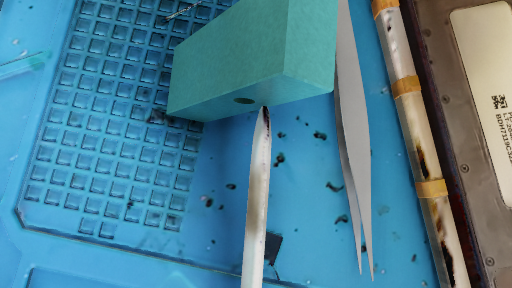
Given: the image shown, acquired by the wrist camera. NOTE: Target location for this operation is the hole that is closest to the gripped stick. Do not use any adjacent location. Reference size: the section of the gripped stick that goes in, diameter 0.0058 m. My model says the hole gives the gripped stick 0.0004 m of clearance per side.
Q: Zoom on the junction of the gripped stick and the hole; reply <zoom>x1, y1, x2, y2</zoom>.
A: <zoom>210, 70, 320, 180</zoom>
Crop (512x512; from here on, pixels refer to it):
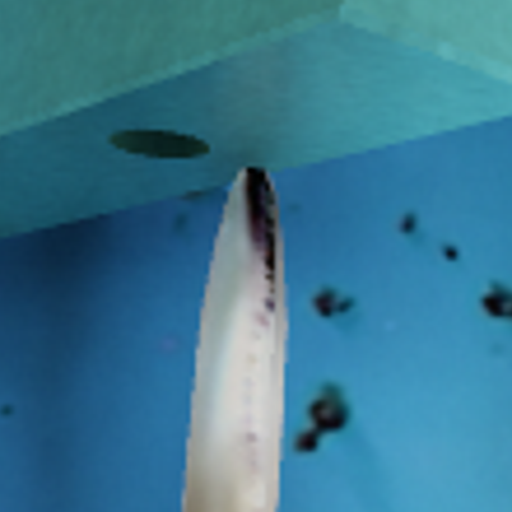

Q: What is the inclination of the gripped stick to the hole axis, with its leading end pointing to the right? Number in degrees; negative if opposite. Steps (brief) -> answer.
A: Leading end at [254, 171]
20 mm back along its center line: [232, 469]
If it were straight, that would be at [229, 468]
The difference has a component of 2.4 px to the right
At about 15.32 px/mm, that's 2.4 / 15.32 = 0.2 mm
Its tail end leans asin(0.2 / 20) = 1° that way, so its leading end points to the left
Final answer: -1

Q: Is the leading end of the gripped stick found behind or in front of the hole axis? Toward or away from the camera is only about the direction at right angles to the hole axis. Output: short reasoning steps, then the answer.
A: Leading end at [254, 171], hole at [159, 144]
Gap along the axis ≈ 0.4 mm
Pushed straight in, it lands at [255, 165]
Its miss has a component of 12.1 px away from the viewer
Scale that way ≈ 3.95 px/mm
Offset = 12.1 / 3.95 = 3.1 mm
Final answer: Behind

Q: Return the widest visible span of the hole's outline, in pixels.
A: 102 px

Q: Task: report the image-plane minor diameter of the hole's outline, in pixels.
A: 27 px

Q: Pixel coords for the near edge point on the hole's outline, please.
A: [158, 130]

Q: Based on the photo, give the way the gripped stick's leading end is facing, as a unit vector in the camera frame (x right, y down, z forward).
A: [0.08, -0.99, 0.14]

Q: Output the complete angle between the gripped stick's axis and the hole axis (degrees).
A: 0°
